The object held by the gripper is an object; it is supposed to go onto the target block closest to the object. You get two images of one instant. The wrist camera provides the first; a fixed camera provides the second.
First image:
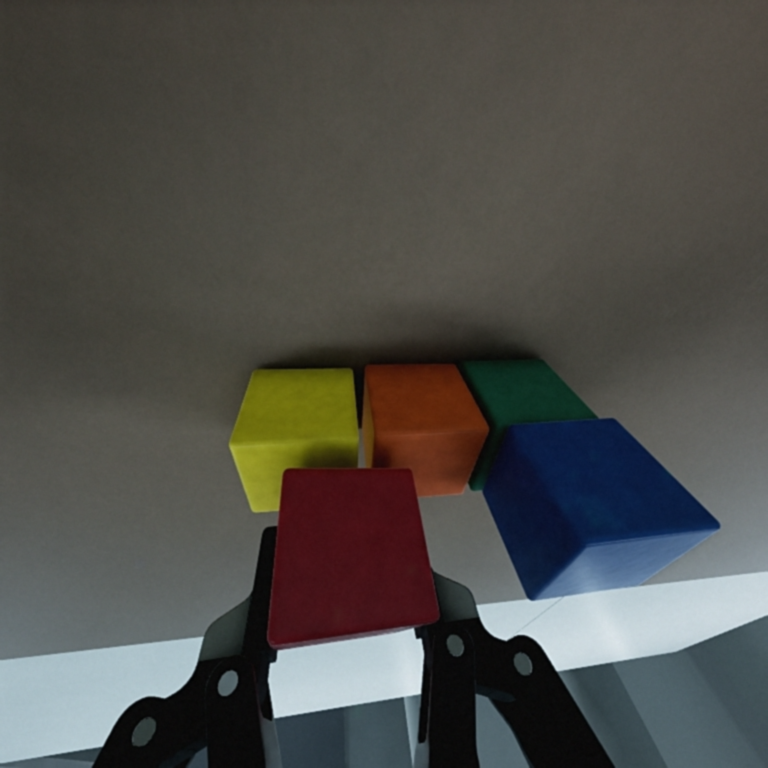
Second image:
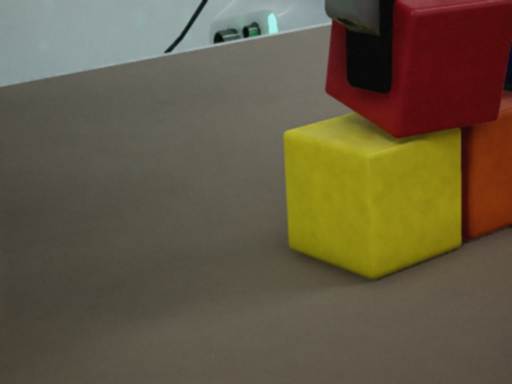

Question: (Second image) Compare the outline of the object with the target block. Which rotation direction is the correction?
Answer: Counterclockwise
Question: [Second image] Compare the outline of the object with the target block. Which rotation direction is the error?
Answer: Clockwise
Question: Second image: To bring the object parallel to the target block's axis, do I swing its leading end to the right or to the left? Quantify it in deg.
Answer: right, 8°
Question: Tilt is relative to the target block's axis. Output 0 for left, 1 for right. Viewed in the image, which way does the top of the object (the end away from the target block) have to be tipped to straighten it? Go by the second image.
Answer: 0
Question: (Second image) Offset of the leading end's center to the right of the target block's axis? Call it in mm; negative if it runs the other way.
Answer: 15.1
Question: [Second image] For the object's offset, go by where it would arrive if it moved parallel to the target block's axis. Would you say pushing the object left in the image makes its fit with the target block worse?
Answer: No
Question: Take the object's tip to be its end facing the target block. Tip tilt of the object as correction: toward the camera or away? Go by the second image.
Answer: As correction, the tip should be tilted 8° toward the camera.
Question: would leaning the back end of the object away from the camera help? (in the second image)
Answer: yes
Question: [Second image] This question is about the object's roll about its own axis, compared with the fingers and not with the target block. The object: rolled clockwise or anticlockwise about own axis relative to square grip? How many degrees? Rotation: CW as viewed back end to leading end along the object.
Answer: clockwise, 10°
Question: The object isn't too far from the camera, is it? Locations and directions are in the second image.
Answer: Yes, it is.
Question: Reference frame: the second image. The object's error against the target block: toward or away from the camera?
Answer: Away
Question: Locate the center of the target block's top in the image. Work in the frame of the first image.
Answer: [300, 479]
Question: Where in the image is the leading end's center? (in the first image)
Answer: [342, 492]
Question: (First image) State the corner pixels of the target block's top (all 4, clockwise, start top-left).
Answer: [226, 444], [359, 438], [356, 506], [251, 514]
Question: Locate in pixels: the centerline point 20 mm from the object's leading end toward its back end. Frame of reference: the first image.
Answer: [343, 541]
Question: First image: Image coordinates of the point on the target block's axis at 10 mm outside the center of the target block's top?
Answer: [298, 500]
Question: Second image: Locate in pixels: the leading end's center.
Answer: [409, 107]
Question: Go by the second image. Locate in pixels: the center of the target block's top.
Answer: [371, 128]
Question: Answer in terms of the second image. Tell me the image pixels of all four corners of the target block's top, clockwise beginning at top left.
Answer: [281, 130], [373, 106], [462, 126], [369, 154]
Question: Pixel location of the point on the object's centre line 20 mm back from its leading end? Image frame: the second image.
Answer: [416, 59]
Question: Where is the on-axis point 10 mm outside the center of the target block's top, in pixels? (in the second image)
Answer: [370, 103]
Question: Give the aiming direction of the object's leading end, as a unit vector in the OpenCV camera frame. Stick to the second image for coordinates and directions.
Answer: [-0.07, 0.89, 0.44]
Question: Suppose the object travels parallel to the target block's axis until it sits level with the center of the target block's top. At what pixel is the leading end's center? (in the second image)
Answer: [409, 120]
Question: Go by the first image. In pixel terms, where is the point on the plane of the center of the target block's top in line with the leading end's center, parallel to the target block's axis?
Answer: [341, 481]
